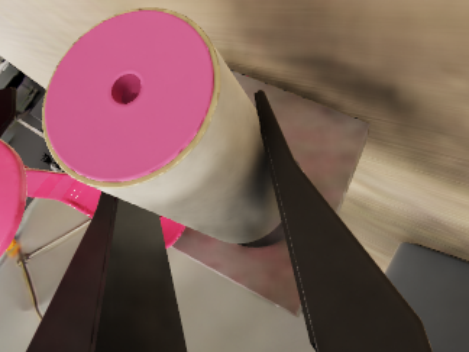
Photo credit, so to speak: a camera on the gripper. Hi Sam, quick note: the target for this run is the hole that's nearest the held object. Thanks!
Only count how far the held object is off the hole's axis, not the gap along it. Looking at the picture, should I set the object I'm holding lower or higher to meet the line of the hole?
higher
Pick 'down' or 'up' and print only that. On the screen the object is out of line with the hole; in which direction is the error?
down
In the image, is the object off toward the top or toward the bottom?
Bottom
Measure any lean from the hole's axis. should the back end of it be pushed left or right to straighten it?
right
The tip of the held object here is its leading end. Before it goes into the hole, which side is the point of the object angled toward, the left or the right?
It's angled toward the right.
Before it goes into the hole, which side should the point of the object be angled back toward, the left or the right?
It should be angled back toward the left.
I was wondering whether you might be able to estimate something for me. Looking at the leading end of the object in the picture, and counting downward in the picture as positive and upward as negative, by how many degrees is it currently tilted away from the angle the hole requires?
-2°
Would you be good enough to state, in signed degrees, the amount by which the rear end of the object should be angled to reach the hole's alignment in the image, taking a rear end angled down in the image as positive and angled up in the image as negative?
-2°
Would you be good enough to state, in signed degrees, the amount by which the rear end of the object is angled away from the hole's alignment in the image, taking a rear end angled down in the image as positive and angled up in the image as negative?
+2°
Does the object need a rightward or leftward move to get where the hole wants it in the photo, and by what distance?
Rightward, 3.2 mm
